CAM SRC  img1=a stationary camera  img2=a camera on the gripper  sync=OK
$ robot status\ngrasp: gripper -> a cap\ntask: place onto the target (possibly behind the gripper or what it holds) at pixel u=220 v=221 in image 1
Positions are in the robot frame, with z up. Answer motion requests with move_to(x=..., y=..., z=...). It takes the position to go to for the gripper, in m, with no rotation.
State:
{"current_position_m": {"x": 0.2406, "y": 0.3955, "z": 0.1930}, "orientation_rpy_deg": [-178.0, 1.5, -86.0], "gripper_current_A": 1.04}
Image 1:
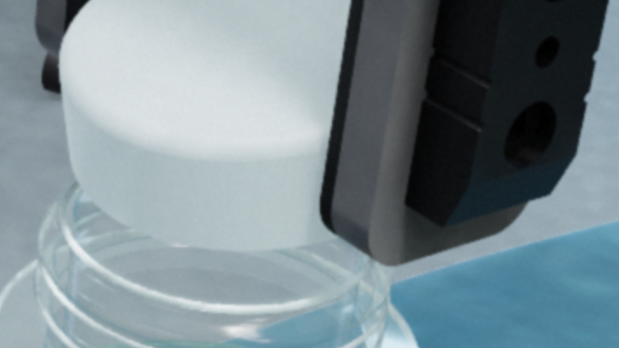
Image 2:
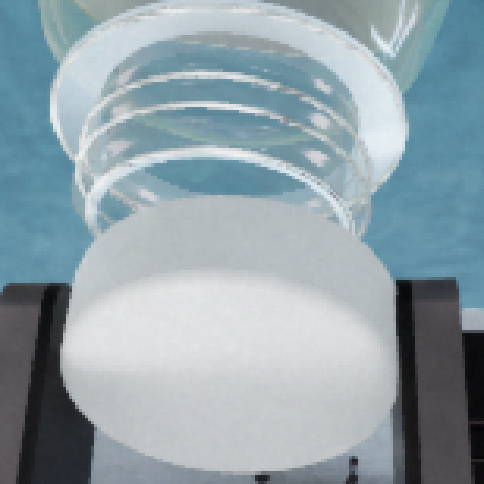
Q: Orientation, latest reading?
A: [-178.0, 1.5, -86.0]
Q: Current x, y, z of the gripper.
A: {"x": 0.2406, "y": 0.3955, "z": 0.1930}
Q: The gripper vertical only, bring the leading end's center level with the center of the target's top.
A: move_to(x=0.2406, y=0.3955, z=0.1852)
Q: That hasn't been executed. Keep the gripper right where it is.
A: move_to(x=0.2406, y=0.3955, z=0.1930)
